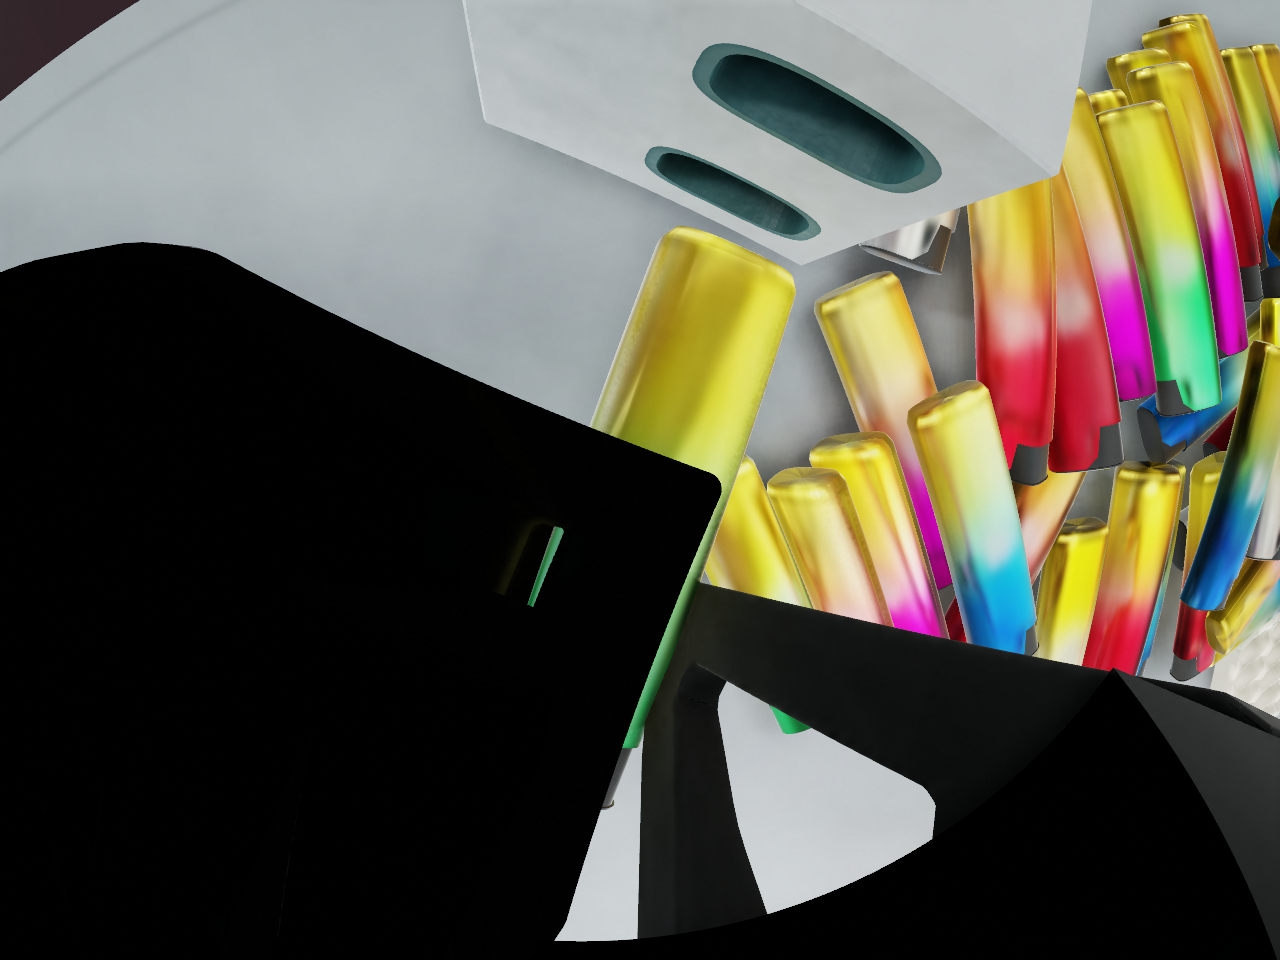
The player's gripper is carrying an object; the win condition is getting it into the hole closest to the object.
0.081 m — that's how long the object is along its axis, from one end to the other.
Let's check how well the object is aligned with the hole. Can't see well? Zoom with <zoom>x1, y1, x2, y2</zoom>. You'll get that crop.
<zoom>560, 100, 980, 520</zoom>
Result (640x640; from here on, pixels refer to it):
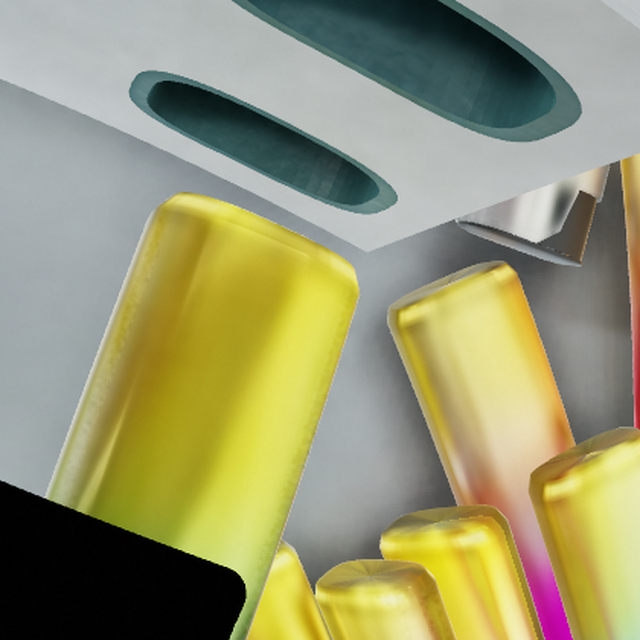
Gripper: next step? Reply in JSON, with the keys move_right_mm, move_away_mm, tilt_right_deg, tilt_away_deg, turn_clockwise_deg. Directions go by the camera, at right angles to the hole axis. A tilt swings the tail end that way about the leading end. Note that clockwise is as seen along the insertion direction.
{"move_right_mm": -3.4, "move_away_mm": 1.7, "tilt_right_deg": -4, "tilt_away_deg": 7, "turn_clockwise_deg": 0}
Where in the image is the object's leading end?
(261, 234)
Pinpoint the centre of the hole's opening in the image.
(262, 144)
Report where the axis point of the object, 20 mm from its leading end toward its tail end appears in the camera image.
(194, 428)
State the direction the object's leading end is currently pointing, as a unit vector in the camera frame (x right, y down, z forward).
[0.33, -0.94, 0.04]
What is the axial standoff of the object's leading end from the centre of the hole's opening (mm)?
9.2 mm
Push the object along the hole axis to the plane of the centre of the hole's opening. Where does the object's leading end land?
(297, 153)
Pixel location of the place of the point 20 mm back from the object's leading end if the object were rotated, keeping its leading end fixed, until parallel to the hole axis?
(179, 426)
